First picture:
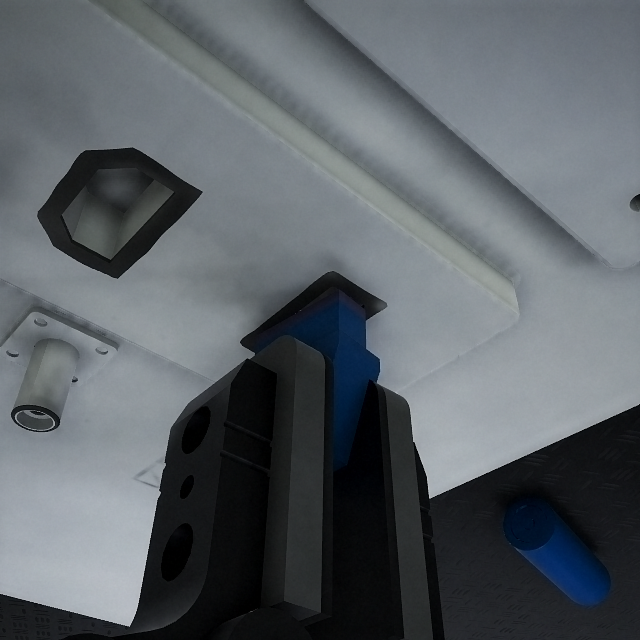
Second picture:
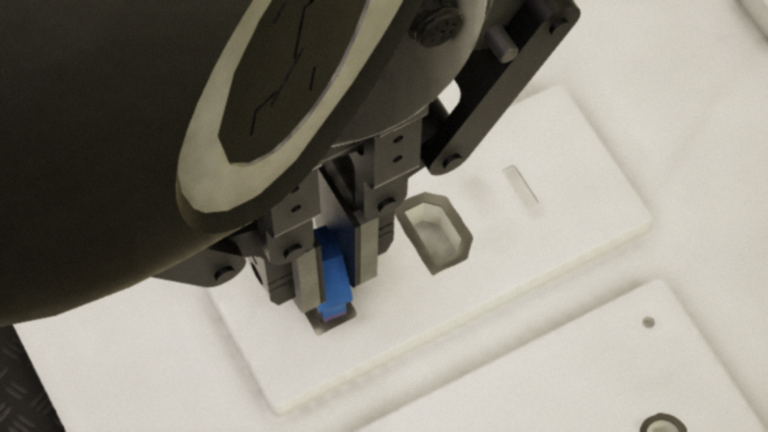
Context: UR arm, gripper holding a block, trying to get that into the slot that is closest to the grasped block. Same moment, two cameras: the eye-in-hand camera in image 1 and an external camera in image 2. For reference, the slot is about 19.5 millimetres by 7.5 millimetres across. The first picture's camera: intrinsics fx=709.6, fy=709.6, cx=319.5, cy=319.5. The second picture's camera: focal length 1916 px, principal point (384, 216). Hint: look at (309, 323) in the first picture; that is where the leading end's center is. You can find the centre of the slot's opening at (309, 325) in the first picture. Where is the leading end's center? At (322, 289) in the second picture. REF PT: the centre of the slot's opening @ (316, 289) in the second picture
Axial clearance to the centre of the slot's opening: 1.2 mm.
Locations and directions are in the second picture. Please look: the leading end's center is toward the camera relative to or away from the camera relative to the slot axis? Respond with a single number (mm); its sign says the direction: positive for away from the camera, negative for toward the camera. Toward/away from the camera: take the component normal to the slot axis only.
-0.8

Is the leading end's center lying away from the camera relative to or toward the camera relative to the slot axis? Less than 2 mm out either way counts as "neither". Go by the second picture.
neither

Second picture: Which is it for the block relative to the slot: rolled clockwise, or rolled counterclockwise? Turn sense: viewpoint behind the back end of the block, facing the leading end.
Clockwise

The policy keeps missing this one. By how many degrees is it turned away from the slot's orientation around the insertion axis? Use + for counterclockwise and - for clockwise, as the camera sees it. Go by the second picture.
-7°

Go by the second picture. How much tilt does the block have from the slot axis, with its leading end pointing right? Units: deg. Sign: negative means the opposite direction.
1
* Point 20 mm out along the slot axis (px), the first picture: (307, 427)
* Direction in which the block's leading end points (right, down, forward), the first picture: [0.03, -0.77, 0.64]
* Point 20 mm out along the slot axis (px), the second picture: (314, 256)
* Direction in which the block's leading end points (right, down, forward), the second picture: [0.01, 0.48, 0.88]
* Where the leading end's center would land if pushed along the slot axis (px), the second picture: (323, 291)
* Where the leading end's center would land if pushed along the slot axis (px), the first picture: (309, 317)

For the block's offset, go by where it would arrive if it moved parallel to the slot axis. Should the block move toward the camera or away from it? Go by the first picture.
away

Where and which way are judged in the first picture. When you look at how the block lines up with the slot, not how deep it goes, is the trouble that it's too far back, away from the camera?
No
